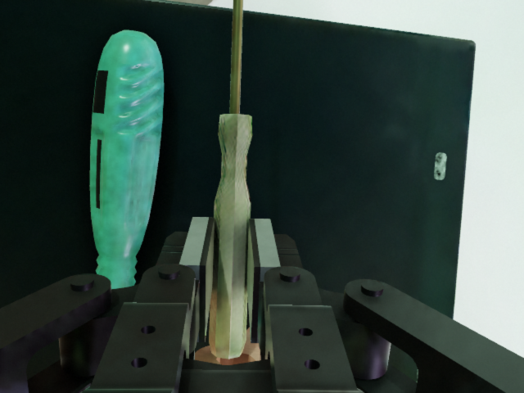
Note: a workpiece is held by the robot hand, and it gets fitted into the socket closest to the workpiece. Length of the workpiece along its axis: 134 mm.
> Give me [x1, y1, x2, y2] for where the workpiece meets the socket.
[120, 193, 320, 393]
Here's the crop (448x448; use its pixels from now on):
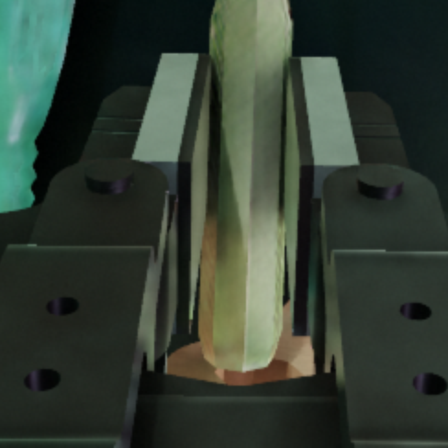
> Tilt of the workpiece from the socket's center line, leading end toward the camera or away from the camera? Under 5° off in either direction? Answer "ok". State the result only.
ok
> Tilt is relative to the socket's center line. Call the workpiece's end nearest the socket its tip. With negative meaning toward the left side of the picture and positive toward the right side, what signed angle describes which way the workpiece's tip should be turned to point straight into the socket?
-4°
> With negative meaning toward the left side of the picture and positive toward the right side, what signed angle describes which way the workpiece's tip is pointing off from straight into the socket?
+4°
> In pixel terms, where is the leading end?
x=239, y=357
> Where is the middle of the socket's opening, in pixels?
x=260, y=374
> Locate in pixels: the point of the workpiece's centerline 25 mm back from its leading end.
x=244, y=184
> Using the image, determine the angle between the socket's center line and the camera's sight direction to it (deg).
67°
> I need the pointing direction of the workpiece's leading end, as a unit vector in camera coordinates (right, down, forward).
[-0.03, 1.00, 0.06]
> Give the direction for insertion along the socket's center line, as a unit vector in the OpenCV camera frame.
[-0.11, 0.99, 0.08]
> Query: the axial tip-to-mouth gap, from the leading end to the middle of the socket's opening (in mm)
2.1 mm
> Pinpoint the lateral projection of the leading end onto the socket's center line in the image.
x=261, y=360
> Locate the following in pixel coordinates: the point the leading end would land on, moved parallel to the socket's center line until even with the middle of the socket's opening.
x=237, y=371
